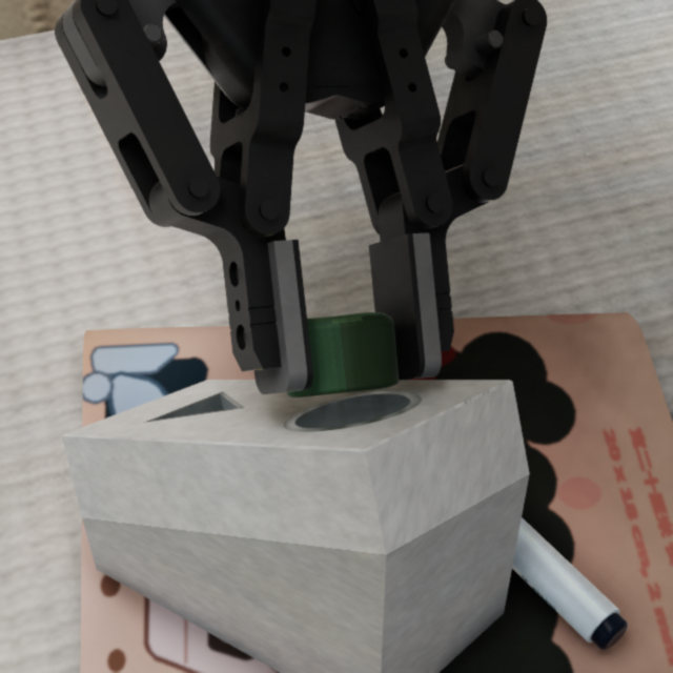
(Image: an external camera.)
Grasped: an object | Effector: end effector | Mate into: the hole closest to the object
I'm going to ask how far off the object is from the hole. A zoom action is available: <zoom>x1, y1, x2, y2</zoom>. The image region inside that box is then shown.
<zoom>230, 290, 450, 510</zoom>
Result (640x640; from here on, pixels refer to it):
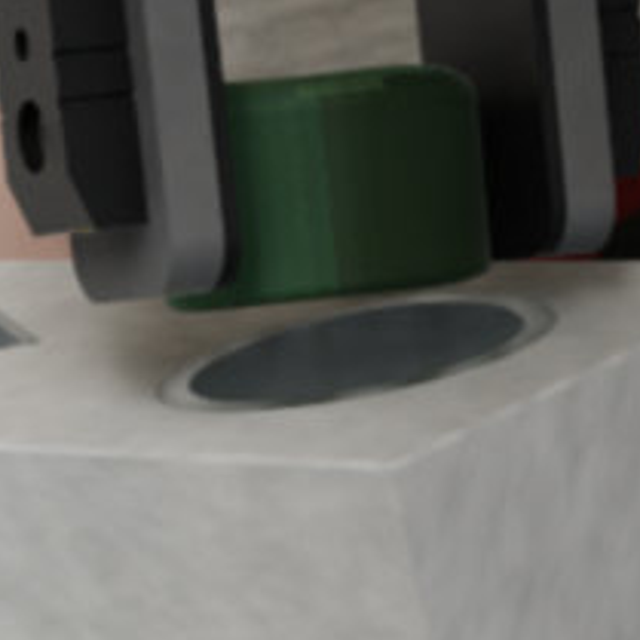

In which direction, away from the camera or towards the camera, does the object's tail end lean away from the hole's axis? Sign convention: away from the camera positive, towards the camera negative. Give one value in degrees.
11.0

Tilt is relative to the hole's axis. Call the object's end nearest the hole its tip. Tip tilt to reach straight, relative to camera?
11.0° away from the camera.
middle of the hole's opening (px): [358, 350]
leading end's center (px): [332, 296]
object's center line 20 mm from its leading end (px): [309, 77]
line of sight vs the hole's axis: 77.1°
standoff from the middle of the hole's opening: 5.1 mm
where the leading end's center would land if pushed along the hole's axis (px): [343, 350]
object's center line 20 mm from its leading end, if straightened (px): [288, 83]
